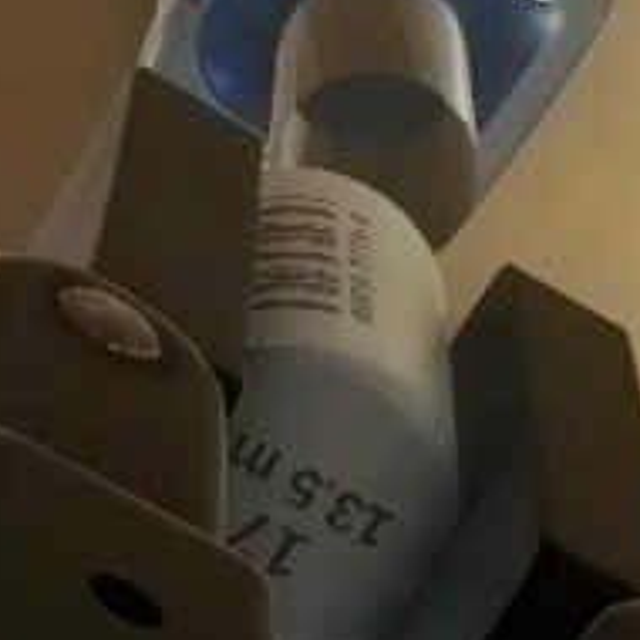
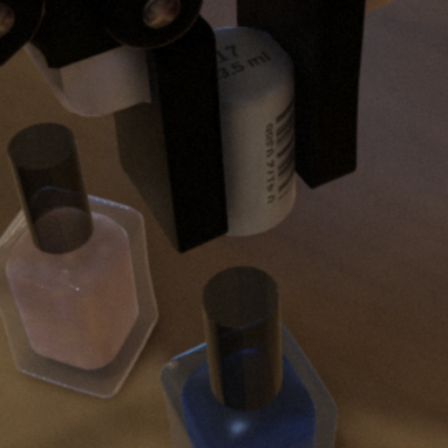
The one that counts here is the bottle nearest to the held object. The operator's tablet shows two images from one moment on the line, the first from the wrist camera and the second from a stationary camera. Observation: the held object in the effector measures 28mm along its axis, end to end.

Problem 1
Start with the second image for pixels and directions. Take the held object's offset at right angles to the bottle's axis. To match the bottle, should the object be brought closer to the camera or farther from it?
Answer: Closer

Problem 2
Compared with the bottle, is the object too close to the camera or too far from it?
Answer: Too far

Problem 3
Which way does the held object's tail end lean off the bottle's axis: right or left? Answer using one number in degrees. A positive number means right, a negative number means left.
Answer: 0

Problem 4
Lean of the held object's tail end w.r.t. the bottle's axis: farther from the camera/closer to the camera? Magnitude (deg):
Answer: 1 degree closer
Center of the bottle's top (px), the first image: [373, 172]
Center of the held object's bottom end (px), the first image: [292, 311]
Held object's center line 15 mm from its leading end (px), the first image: [289, 411]
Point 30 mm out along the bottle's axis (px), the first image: [375, 349]
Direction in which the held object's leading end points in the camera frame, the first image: [0.03, -0.25, 0.97]
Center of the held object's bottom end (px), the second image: [240, 194]
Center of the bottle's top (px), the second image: [240, 296]
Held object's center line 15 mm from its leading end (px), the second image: [237, 126]
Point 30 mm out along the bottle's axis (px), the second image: [232, 170]
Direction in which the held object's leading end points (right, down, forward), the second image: [-0.01, 0.73, 0.68]
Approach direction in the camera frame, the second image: [-0.01, 0.74, 0.67]
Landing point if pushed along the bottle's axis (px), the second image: [245, 273]
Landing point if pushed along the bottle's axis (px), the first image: [299, 200]
